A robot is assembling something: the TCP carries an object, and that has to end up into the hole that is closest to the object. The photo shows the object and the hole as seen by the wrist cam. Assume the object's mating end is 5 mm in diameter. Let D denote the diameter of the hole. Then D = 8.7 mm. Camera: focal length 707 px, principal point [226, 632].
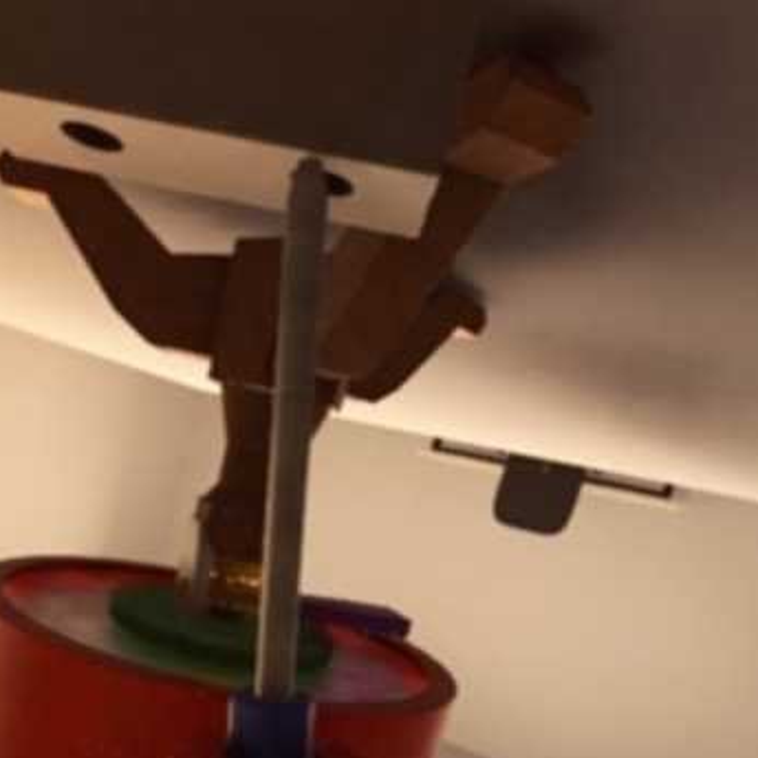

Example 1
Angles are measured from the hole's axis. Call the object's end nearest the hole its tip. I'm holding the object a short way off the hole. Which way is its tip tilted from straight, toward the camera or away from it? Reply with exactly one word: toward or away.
away

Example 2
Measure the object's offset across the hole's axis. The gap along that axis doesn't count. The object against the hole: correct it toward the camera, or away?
away

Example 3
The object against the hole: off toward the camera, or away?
toward the camera

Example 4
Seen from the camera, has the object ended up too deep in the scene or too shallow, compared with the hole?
Too shallow

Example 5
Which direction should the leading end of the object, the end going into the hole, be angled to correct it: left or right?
right

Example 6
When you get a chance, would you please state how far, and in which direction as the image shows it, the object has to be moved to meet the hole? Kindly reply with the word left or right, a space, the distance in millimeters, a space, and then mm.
right 2 mm

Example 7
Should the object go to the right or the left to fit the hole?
It should go to the right.
